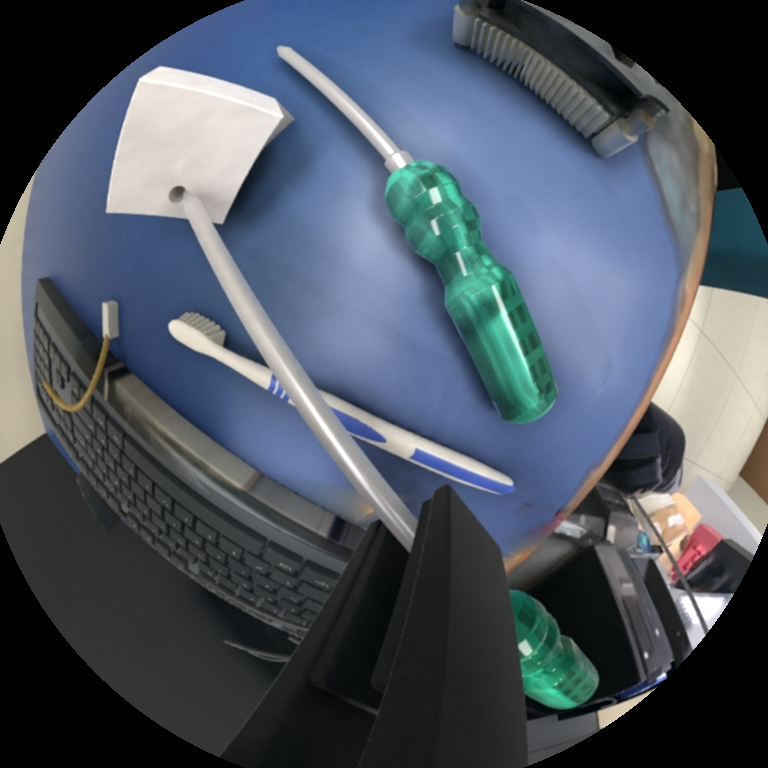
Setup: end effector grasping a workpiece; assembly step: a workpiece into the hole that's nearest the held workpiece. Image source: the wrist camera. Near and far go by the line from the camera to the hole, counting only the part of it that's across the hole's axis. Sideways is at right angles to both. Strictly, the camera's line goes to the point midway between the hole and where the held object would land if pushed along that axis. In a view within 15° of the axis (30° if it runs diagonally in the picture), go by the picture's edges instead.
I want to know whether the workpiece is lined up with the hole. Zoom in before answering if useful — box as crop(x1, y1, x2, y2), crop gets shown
crop(130, 140, 230, 240)
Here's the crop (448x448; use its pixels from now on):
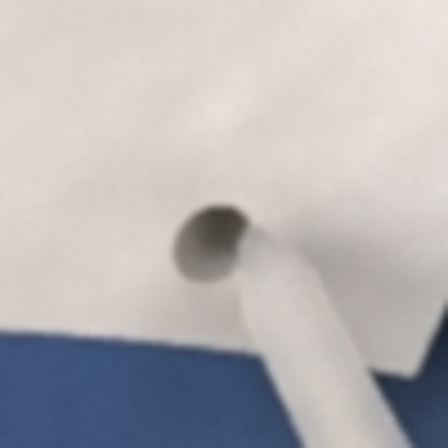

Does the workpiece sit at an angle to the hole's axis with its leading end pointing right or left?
Left

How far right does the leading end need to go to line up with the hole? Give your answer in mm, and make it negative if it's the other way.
-3.0

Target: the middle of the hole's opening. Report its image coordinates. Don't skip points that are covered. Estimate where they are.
[212, 244]

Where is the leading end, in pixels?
[250, 236]

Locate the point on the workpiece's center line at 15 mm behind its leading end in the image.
[298, 327]

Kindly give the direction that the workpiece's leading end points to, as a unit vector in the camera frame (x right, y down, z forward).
[-0.61, -0.79, 0.06]

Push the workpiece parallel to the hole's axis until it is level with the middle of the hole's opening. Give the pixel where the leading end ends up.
[252, 227]
